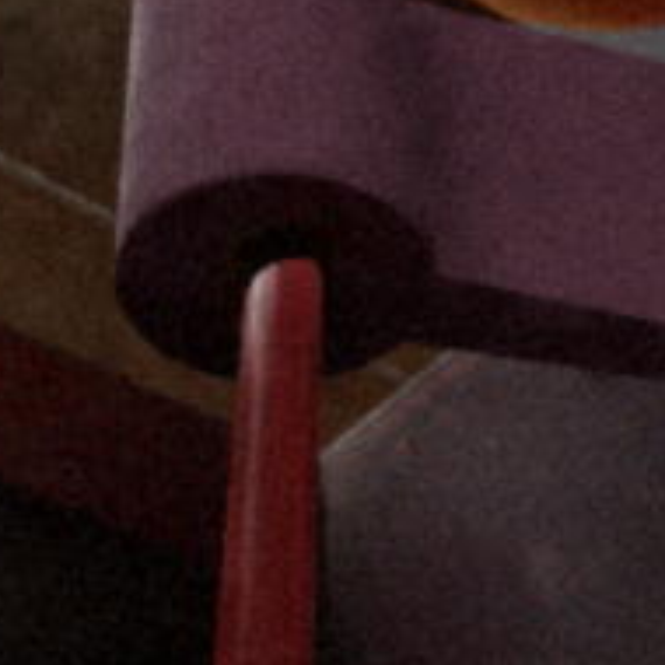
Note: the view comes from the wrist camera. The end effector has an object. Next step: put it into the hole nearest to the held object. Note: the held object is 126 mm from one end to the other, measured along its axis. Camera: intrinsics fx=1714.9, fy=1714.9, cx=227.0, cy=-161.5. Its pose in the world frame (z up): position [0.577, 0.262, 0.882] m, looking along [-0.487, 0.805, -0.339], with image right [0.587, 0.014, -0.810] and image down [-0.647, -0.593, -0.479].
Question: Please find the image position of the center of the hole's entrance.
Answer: (275, 284)

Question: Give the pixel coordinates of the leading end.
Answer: (282, 289)

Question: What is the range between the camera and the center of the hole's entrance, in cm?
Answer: 18.5 cm

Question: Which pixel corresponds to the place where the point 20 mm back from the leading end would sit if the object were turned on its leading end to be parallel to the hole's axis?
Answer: (287, 472)

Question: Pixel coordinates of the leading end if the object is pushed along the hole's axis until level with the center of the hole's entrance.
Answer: (280, 214)

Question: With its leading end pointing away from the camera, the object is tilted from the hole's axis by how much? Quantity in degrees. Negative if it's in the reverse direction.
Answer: -7

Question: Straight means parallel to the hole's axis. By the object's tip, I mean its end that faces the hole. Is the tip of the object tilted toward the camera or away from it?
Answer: toward

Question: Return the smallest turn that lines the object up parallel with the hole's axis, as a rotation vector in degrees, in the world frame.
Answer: [-1, 0, 8]

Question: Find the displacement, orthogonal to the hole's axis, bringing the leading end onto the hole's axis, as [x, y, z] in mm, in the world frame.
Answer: [-8.9, -0.1, -6.0]

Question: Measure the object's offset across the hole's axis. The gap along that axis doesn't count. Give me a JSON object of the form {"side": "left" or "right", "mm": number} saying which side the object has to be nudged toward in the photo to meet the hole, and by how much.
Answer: {"side": "left", "mm": 0.7}

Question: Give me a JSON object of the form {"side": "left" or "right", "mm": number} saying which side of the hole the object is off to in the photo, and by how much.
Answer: {"side": "right", "mm": 0.7}

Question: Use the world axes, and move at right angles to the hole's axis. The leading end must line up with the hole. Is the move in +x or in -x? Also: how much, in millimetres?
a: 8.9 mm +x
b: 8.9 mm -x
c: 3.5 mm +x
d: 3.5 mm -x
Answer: b

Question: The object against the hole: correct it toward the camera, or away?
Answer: away

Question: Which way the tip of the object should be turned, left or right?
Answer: It should be turned to the left.
